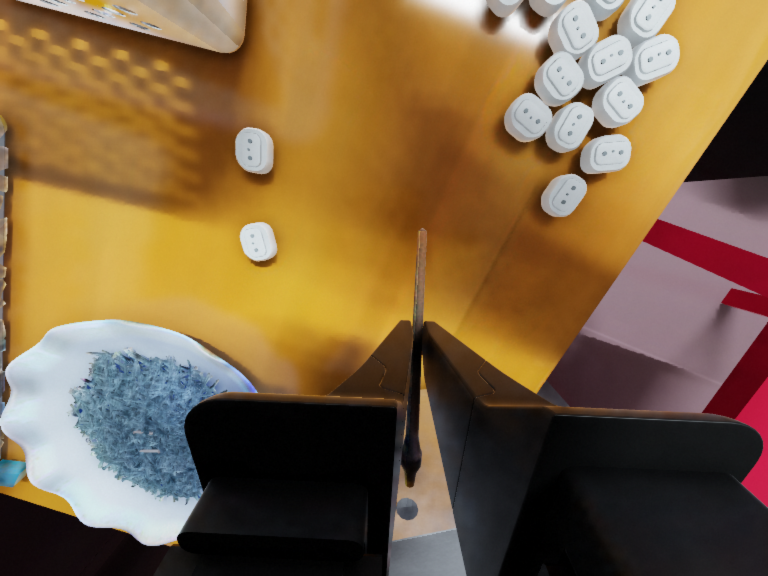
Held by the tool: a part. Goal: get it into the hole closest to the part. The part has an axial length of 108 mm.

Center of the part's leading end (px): (409, 483)
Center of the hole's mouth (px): (407, 508)
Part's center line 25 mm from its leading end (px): (412, 432)
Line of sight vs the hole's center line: 37°
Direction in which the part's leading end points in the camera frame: [-0.03, 0.98, 0.20]
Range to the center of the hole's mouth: 15.7 cm
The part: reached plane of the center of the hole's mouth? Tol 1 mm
No
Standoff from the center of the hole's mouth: 11.5 mm
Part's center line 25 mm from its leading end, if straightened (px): (413, 436)
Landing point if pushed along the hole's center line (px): (408, 503)
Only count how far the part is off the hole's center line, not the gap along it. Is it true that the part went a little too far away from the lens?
Yes
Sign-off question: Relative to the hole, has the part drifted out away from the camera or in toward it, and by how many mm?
Out away from the camera, 2.2 mm
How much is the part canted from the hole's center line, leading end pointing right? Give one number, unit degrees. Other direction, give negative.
1
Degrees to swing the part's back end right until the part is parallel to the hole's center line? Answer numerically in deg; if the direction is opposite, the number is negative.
1
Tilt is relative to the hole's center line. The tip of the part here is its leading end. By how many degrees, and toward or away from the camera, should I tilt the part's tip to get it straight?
4 degrees, away from the camera.
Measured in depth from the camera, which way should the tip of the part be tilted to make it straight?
Away from the camera
